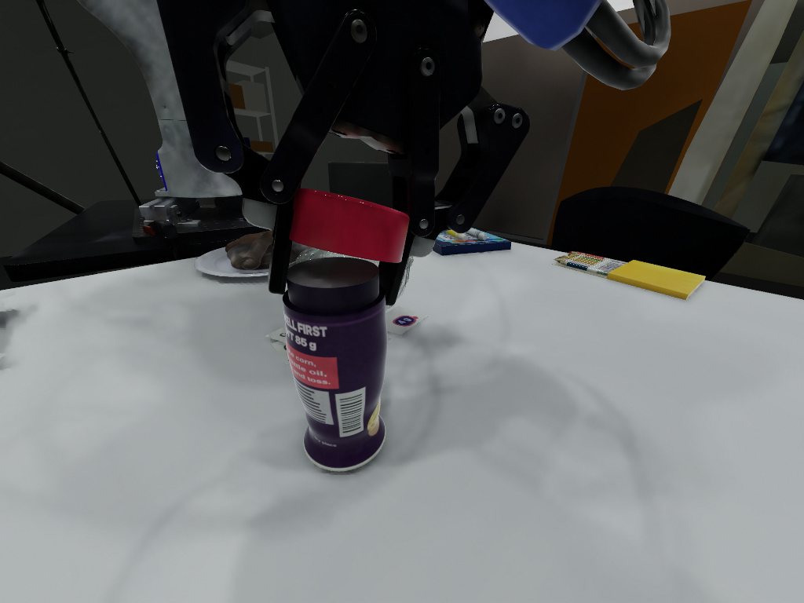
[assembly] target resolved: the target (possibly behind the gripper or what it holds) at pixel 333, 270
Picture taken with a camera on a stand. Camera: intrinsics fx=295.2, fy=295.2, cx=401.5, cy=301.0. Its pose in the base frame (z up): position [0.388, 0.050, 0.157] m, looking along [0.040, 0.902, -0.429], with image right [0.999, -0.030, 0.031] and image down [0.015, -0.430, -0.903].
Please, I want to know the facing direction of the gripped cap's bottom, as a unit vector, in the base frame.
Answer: [-0.20, -0.21, -0.96]

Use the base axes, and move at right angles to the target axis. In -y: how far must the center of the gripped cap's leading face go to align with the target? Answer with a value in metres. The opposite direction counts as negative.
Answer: 0.0010

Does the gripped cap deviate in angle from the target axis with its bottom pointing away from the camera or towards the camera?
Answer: Towards

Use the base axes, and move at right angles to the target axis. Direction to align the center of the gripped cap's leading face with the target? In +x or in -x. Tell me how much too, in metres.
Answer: -x, 0.0063 m

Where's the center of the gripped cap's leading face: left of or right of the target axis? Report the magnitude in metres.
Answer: Right, 0.0064 m

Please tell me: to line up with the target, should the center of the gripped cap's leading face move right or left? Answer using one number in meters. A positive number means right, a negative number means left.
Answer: -0.0064

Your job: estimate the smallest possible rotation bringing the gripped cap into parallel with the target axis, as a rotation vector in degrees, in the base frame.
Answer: [12, -11, 0]

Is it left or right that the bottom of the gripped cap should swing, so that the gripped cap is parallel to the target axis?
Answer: Right

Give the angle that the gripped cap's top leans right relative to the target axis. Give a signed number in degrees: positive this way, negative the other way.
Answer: 13

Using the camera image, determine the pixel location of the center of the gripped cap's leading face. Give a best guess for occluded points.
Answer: (346, 249)

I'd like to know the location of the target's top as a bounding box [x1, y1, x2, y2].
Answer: [285, 256, 379, 287]

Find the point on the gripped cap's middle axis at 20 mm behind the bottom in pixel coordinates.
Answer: (354, 204)

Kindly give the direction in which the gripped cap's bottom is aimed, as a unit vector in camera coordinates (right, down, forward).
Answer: [-0.22, 0.95, 0.21]

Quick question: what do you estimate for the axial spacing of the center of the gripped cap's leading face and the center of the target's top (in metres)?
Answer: 0.0096 m

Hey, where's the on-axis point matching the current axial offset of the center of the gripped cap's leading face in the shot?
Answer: (332, 250)

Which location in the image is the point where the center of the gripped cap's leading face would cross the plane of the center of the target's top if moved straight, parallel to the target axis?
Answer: (347, 269)
